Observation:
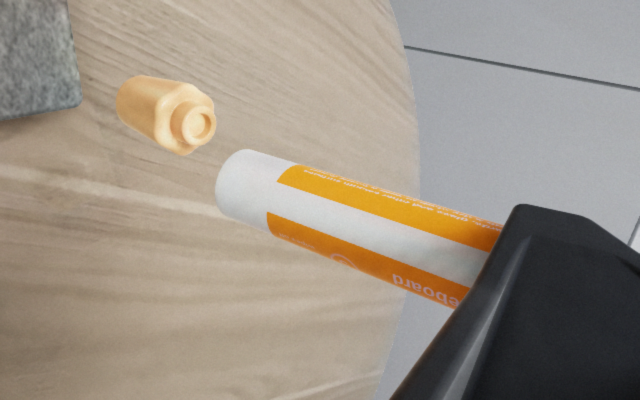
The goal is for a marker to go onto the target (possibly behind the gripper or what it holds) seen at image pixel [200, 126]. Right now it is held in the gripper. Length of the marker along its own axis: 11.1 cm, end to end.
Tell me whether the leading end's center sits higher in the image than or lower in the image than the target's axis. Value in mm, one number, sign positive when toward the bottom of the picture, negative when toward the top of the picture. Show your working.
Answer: Leading end at [240, 183], target at [200, 126]
Gap along the axis ≈ 17.1 mm
Pushed straight on, it lands at [198, 163]
Its miss has a component of 34.8 px toward the bottom of the picture
Scale that way ≈ 3.8 px/mm
Offset = 34.8 / 3.8 = 9.2 mm
Answer: 9.2
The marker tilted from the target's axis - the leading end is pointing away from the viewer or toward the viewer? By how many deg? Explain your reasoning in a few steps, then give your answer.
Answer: Leading end at [240, 183]
50 mm back along its center line: [426, 249]
If it were straight, that would be at [413, 265]
The difference has a component of 6.8 px away from the viewer
At about 2.05 px/mm, that's 6.8 / 2.05 = 3.3 mm
Its tail end leans asin(3.3 / 50) = 4° that way, so its leading end points toward the viewer
Answer: 4° toward
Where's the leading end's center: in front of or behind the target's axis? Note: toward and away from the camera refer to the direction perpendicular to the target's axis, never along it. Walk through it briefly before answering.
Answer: Leading end at [240, 183], target at [200, 126]
Gap along the axis ≈ 17.1 mm
Pushed straight on, it lands at [198, 163]
Its miss has a component of 12.7 px away from the viewer
Scale that way ≈ 3.02 px/mm
Offset = 12.7 / 3.02 = 4.2 mm
Answer: Behind
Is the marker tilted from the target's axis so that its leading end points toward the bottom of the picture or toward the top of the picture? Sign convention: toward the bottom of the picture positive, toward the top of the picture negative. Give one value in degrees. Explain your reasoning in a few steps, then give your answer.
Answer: Leading end at [240, 183]
50 mm back along its center line: [426, 249]
If it were straight, that would be at [413, 265]
The difference has a component of 19.4 px toward the top of the picture
At about 5.21 px/mm, that's 19.4 / 5.21 = 3.7 mm
Its tail end leans asin(3.7 / 50) = 4° that way, so its leading end points toward the bottom of the picture
Answer: 4
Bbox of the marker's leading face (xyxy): [213, 148, 264, 217]
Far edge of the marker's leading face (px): [260, 191]
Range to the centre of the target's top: 13.5 cm
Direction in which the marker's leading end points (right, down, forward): [-0.81, -0.27, 0.52]
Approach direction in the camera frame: [-0.75, -0.33, 0.58]
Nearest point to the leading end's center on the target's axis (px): [244, 144]
